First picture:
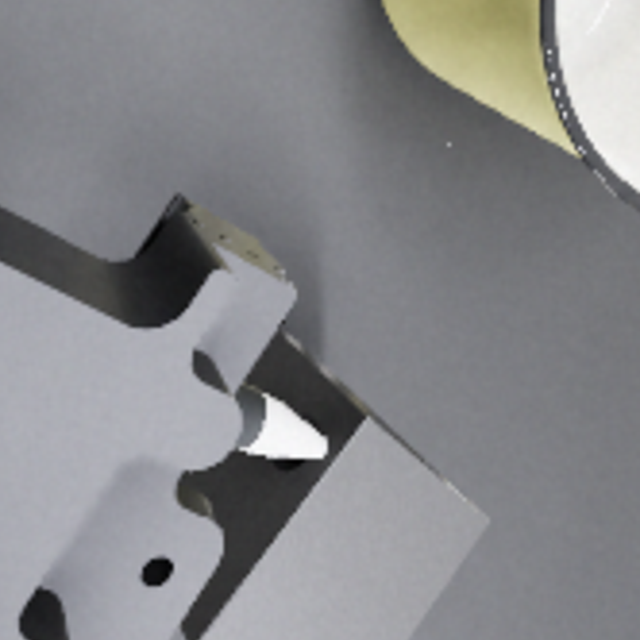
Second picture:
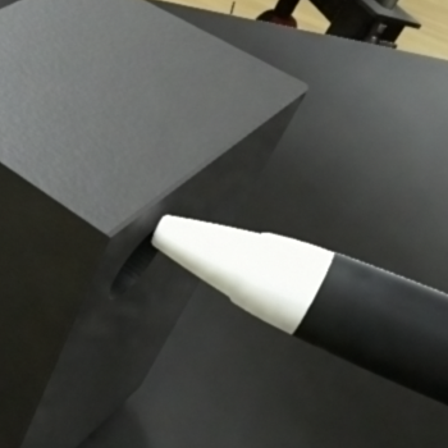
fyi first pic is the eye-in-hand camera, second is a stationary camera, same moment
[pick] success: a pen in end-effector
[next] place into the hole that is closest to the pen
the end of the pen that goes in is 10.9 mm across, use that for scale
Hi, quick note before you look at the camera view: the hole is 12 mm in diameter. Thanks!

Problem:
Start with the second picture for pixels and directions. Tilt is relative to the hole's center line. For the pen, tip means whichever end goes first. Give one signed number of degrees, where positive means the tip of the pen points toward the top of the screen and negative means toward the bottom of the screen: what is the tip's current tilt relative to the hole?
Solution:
-11

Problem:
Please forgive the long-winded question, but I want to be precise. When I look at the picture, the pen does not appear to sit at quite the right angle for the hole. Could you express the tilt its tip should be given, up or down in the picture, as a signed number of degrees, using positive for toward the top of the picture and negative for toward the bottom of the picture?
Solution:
+11°

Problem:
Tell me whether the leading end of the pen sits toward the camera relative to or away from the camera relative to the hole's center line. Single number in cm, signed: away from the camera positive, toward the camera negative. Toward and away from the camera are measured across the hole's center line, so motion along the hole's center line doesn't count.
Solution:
-0.82

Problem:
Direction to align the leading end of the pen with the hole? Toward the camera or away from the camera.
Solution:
Away

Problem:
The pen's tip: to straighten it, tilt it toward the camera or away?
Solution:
Away, by 7°.

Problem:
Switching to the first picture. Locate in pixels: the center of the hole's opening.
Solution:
(294, 441)

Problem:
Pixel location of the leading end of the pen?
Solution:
(320, 448)

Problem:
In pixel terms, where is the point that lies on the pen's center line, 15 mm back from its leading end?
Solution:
(261, 424)

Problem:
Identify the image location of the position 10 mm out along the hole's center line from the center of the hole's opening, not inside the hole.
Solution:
(262, 415)

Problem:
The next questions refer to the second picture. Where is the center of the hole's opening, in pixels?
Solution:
(138, 262)

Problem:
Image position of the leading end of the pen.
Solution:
(157, 229)

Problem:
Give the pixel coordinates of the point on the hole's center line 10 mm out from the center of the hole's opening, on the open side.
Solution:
(203, 307)

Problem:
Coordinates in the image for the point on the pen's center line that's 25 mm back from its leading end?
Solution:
(374, 319)

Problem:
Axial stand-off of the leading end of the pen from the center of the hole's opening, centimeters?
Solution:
0.14 cm

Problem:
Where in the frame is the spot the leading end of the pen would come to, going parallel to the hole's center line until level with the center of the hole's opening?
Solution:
(148, 223)

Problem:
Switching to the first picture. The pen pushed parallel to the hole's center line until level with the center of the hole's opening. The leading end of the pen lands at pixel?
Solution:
(325, 451)
